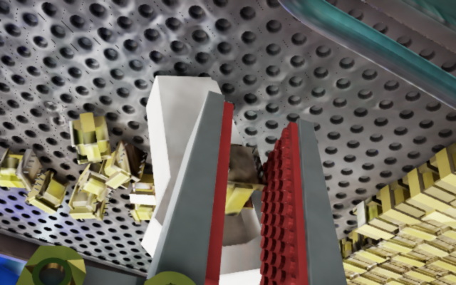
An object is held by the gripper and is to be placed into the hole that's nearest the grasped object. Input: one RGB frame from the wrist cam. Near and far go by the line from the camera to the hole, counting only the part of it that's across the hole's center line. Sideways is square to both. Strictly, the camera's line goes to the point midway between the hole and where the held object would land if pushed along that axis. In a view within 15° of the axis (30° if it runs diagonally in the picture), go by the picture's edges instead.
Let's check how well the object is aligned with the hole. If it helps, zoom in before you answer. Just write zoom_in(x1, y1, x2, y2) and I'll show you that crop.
zoom_in(140, 125, 300, 285)
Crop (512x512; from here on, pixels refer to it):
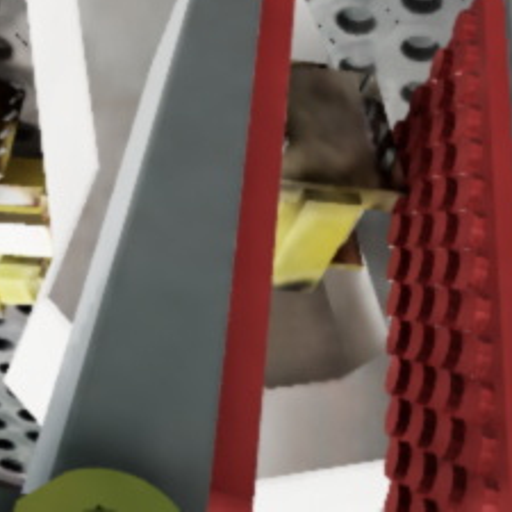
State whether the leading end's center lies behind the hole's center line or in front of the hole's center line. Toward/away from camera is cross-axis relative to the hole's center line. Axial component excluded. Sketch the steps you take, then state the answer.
Leading end at (271, 217), hole at (273, 275)
Gap along the axis ≈ 3.7 mm
Pushed straight in, it lands at (259, 235)
Its miss has a component of 24.3 px away from the viewer
Scale that way ≈ 8.33 px/mm
Offset = 24.3 / 8.33 = 2.9 mm
Answer: behind
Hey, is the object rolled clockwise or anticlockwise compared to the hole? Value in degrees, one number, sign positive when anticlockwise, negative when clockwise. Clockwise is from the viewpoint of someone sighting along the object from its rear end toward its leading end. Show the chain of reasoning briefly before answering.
Across its leading end, its midline runs from (198, 210) to (342, 223)
Matched to the hole, that would run from (200, 220) to (339, 213)
So it's rolled about 10° clockwise
Answer: -10
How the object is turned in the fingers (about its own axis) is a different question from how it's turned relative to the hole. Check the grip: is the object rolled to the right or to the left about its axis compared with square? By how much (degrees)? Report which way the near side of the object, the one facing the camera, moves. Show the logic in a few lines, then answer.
Across its leading end, its midline runs from (198, 210) to (342, 223)
Square in the fingers, that would run from (197, 197) to (343, 236)
So it's rolled about 13° to the right
Answer: 13 degrees right
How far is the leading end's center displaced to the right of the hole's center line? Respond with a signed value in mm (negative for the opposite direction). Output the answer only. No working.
-3.4
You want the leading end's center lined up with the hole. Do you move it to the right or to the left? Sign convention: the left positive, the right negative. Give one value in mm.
-3.4
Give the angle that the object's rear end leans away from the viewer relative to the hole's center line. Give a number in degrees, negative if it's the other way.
8
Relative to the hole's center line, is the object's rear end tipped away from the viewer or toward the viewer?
away
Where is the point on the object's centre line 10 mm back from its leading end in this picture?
(305, 151)
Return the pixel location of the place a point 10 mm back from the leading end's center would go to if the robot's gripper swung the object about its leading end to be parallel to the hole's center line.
(306, 164)
